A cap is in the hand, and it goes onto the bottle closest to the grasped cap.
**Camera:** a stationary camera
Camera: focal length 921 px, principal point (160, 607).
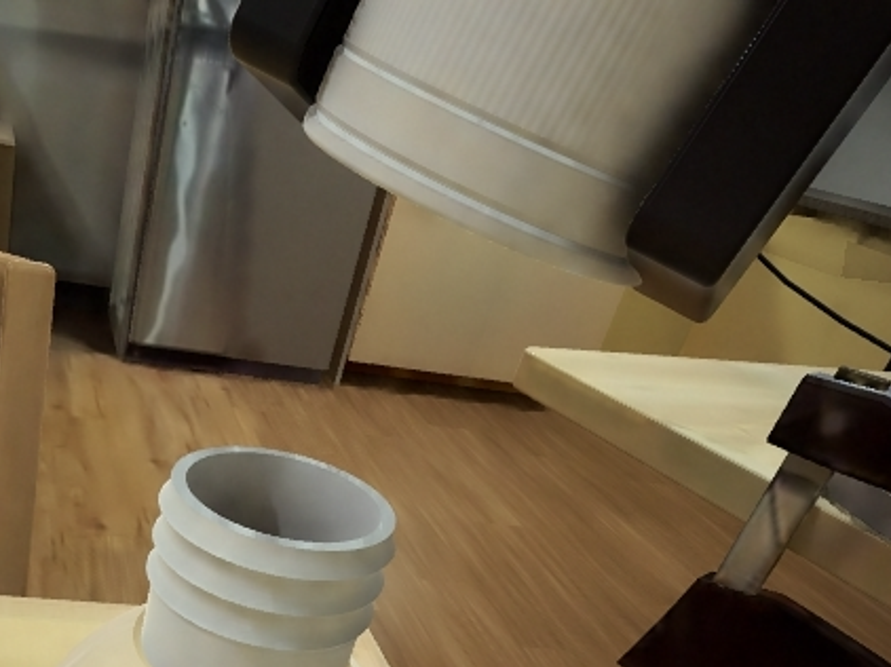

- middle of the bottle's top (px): (283, 493)
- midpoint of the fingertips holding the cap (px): (468, 189)
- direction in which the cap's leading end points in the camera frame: [-0.33, 0.74, 0.58]
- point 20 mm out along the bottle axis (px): (331, 310)
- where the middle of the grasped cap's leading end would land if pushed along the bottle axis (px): (367, 524)
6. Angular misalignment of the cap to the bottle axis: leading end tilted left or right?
left
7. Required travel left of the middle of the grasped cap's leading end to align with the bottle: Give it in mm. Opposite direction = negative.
9
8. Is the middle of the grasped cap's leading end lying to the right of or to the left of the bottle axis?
right
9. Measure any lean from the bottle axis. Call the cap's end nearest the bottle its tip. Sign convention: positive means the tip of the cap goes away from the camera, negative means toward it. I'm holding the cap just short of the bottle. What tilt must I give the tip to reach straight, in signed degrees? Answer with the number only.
-2
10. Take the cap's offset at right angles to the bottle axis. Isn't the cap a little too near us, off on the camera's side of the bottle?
Yes
